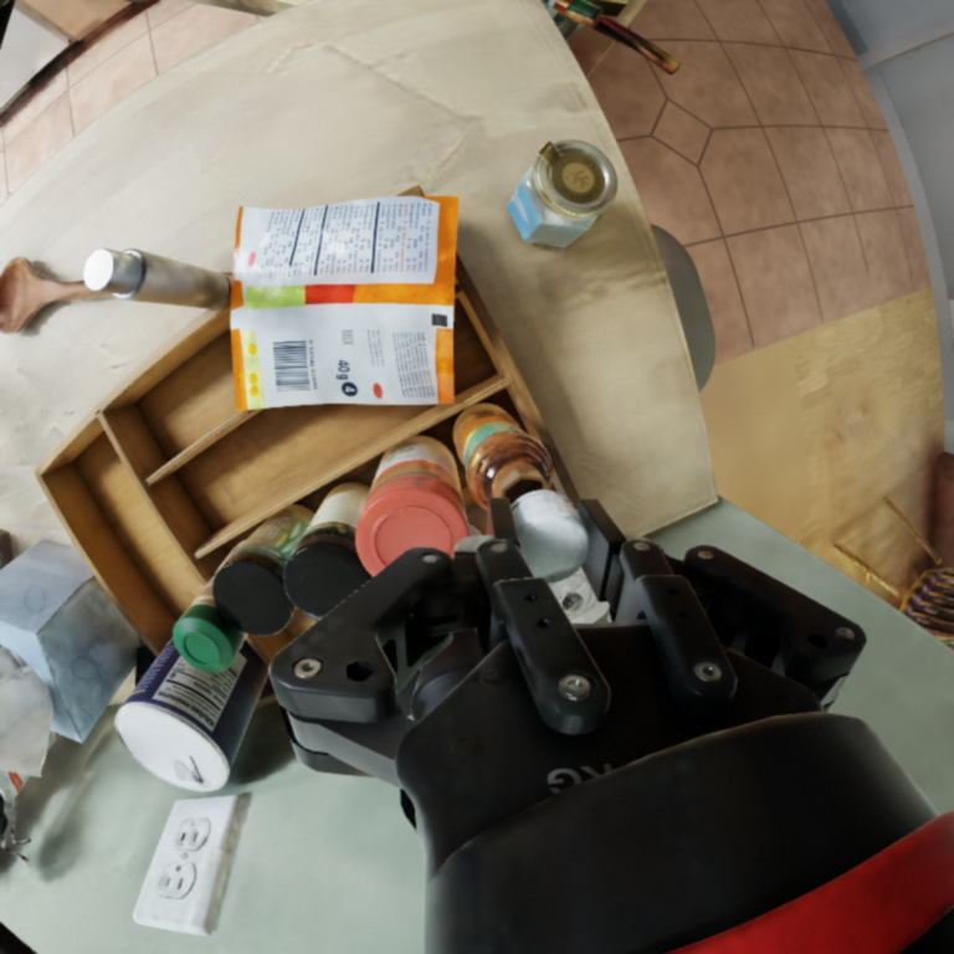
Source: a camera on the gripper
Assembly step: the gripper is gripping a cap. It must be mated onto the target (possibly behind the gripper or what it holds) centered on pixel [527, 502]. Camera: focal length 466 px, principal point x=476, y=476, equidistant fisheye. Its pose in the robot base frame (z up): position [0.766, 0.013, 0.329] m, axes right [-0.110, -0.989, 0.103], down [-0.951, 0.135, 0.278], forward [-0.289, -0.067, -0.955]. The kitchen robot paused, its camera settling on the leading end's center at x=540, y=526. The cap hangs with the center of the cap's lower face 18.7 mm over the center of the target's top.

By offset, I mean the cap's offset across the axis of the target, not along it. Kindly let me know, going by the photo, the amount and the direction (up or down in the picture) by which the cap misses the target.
Down, 3 mm
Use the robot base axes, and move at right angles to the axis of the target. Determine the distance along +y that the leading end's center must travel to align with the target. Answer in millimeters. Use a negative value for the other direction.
1
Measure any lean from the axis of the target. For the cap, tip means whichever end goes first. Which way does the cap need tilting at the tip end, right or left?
Left
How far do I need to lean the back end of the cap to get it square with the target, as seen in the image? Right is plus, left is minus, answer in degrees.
4°
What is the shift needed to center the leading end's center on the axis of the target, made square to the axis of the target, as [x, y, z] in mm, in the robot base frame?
[3.3, 1.0, 0.0]
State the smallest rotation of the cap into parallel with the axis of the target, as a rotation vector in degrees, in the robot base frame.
[4, 0, 0]
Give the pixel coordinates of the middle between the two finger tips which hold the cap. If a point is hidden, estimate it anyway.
x=541, y=522
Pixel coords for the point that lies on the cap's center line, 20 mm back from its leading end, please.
x=550, y=549
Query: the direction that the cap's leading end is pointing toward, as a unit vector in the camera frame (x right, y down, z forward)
[-0.04, -0.28, 0.96]
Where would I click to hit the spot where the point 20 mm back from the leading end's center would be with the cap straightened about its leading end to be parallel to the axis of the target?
x=554, y=549
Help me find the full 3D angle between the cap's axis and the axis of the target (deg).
4°
